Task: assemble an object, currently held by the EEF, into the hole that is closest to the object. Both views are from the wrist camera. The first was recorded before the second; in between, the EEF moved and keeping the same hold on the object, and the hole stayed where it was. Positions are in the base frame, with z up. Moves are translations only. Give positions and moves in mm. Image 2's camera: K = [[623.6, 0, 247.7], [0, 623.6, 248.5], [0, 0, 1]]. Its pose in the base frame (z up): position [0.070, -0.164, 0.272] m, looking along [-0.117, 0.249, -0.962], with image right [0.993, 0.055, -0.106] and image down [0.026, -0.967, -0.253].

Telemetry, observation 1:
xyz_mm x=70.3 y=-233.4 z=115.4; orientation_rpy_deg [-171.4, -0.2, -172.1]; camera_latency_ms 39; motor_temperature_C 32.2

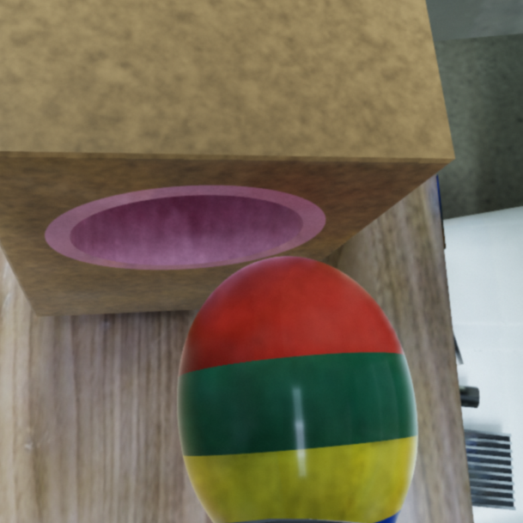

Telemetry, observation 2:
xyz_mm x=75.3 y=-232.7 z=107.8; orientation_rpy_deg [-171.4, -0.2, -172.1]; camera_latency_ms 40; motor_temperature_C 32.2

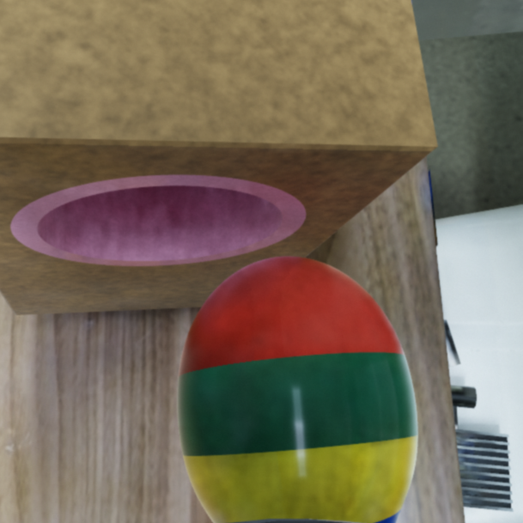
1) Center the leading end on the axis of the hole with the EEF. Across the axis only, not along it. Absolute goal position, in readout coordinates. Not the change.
x=47.6 y=-236.7 z=113.0
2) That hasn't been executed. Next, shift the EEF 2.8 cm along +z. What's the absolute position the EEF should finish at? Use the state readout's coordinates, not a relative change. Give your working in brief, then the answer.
Now at x=75.3 y=-232.7 z=107.8
Move by x=0.0 y=0.0 z=28.0
x: 75.3 + 0.0 = 75.3
y: -232.7 + 0.0 = -232.7
z: 107.8 + 28.0 = 135.8
=> x=75.3 y=-232.7 z=135.8
